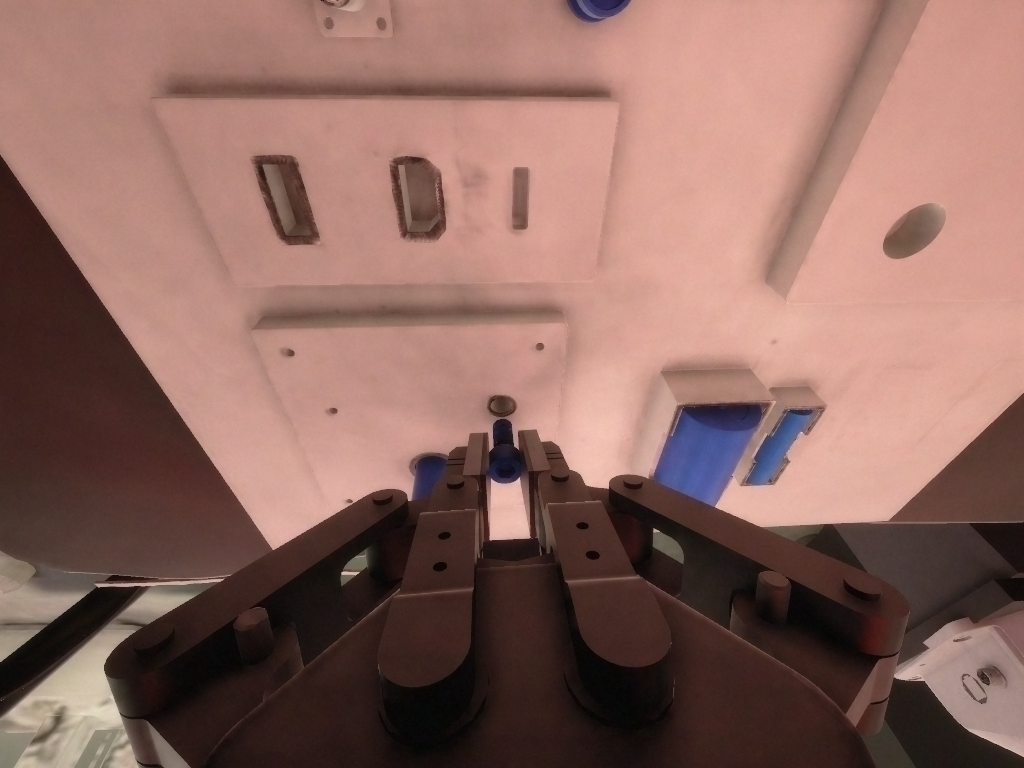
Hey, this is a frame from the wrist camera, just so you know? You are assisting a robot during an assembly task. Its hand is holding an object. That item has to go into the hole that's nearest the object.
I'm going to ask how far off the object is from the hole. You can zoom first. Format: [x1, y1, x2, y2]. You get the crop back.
[420, 370, 550, 500]
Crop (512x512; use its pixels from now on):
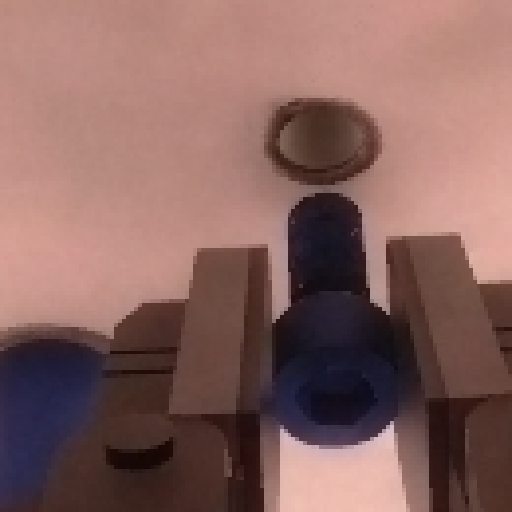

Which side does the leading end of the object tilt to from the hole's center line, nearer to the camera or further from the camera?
further

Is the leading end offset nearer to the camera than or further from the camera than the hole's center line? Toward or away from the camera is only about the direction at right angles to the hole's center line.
further

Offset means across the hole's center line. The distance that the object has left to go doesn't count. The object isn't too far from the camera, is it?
Yes, it is.
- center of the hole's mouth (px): [320, 142]
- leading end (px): [324, 221]
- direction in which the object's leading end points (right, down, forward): [-0.06, -0.50, 0.87]
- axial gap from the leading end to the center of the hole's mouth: 2.8 mm
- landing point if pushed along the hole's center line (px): [323, 202]
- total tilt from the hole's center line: 10 degrees
